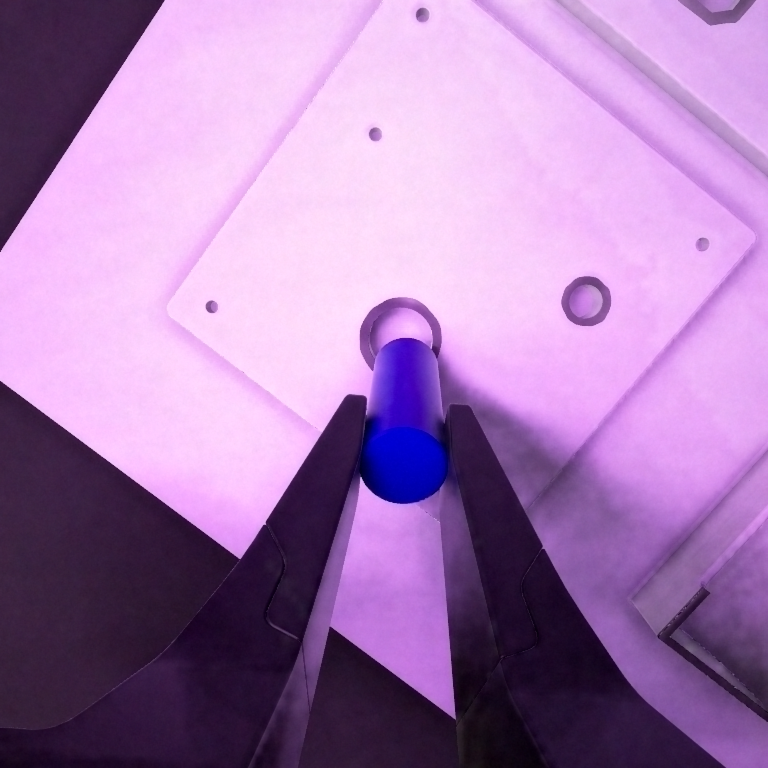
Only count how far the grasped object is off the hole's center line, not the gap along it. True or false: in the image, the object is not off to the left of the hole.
True
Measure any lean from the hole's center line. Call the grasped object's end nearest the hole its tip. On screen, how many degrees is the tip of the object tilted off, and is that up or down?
15°, up
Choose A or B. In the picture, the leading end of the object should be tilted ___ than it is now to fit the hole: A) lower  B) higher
A
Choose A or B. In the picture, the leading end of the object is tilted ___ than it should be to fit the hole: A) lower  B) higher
B
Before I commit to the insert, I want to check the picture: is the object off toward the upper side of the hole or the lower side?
It's off toward the lower side in the picture.
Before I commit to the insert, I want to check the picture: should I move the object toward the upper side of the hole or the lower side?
Move it toward the upper side in the picture.
